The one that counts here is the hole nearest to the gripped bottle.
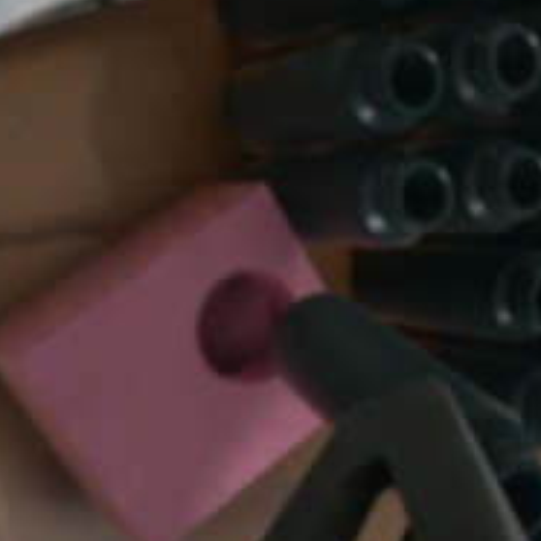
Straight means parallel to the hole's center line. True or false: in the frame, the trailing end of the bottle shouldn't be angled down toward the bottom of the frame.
True
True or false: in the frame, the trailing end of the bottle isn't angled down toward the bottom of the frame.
False
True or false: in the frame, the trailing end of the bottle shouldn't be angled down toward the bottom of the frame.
True
